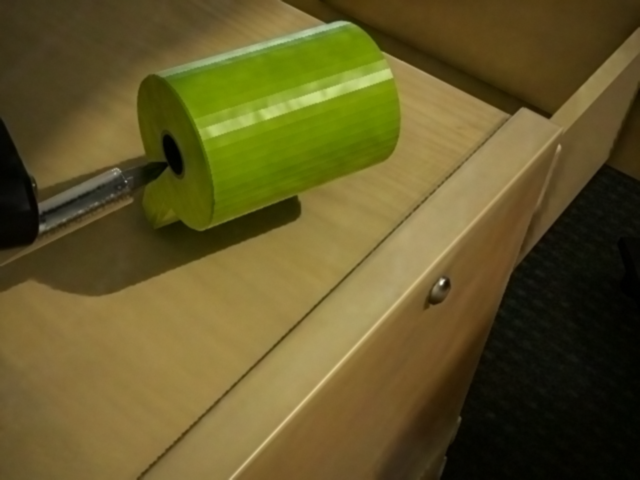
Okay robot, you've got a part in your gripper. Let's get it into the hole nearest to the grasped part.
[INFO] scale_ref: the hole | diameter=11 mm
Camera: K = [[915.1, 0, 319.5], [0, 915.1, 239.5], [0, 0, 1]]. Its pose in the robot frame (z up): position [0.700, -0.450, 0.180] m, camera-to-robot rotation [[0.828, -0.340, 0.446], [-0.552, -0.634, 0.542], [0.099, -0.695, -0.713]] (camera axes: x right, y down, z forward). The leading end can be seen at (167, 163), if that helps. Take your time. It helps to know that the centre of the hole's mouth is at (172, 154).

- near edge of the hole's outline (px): (179, 152)
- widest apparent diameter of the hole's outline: 43 px
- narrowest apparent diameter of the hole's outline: 14 px
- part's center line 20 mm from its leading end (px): (97, 197)
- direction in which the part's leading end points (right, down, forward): [0.82, -0.45, 0.35]
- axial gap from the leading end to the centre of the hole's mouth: 1.7 mm
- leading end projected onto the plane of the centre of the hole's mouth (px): (173, 161)
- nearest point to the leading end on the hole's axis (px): (166, 156)
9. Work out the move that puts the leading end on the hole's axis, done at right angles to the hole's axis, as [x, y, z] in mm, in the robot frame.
[0.0, 0.4, 2.2]
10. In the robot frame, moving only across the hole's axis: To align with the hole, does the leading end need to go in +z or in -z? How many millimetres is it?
2.2 mm +z
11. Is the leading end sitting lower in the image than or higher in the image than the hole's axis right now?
lower
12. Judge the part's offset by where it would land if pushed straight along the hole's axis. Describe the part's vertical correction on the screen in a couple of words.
Move it up
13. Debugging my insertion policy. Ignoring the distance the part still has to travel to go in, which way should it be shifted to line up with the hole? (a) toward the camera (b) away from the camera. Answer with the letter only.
a
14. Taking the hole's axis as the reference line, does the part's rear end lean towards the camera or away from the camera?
away
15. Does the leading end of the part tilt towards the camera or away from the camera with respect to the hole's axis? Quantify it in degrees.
5° towards
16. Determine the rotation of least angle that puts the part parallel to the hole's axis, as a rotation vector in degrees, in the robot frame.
[0, 8, -1]
